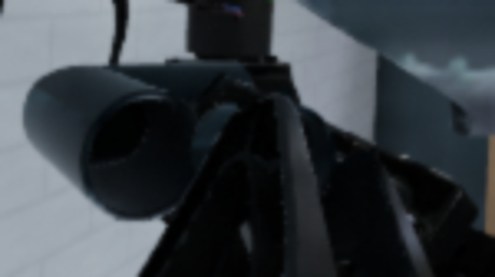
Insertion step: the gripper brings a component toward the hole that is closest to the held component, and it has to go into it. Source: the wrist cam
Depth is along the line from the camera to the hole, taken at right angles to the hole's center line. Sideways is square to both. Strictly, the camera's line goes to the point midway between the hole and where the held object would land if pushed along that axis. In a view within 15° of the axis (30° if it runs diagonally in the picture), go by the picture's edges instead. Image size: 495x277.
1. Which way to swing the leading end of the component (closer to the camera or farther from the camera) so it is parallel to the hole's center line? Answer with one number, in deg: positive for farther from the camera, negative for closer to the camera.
2

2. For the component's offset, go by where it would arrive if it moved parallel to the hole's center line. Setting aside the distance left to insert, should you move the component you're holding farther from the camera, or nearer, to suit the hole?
Nearer

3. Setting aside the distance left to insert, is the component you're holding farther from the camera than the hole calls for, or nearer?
Farther
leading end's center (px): [226, 149]
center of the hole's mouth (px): [146, 156]
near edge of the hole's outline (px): [98, 131]
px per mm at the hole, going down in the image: 5.0
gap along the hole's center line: 3.9 mm
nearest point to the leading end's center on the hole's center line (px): [153, 160]
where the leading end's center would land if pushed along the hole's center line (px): [218, 145]
